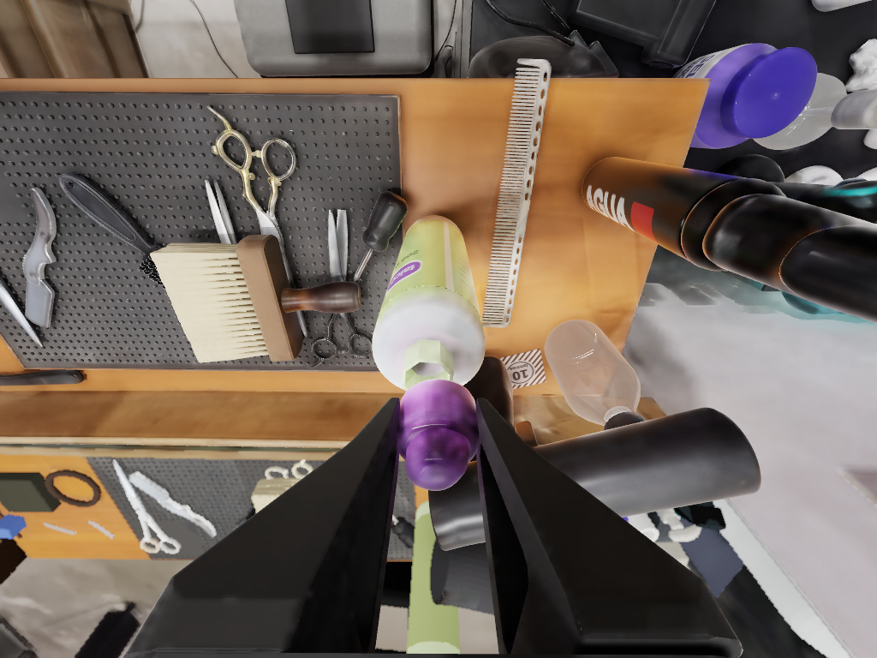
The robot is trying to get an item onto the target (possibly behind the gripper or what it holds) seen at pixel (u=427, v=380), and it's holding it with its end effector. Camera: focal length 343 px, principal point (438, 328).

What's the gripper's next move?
Tilt the item's tail end 3° towards the camera, pivoting on its leading end. Move the item 4.3 mm left and 1.9 mm away from the camera. Then guide it straight on.

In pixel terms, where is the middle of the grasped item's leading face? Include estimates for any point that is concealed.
(437, 406)

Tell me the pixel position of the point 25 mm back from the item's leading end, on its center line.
(438, 467)

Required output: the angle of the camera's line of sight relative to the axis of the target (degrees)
39°

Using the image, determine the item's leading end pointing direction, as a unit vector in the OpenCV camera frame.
[-0.01, -0.55, 0.83]

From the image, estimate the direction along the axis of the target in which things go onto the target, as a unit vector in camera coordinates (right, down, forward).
[0.00, -0.50, 0.86]

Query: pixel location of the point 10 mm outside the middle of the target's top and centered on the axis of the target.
(426, 397)

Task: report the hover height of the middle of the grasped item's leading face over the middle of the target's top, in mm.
16.7 mm

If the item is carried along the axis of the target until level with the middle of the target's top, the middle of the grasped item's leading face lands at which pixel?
(437, 377)

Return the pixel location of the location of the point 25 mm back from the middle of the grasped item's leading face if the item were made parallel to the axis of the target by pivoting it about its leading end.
(437, 464)
